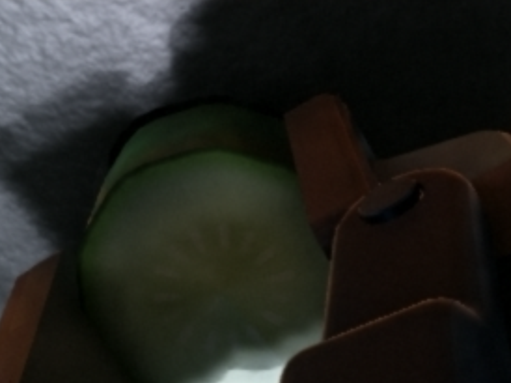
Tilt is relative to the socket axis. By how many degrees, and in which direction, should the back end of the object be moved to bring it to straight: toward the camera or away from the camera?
10°, away from the camera

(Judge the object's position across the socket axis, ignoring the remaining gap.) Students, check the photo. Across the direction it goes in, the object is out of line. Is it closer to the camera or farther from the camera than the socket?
Closer

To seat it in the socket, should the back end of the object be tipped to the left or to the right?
left

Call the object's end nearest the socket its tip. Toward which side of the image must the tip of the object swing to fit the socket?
Right

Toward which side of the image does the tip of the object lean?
Left
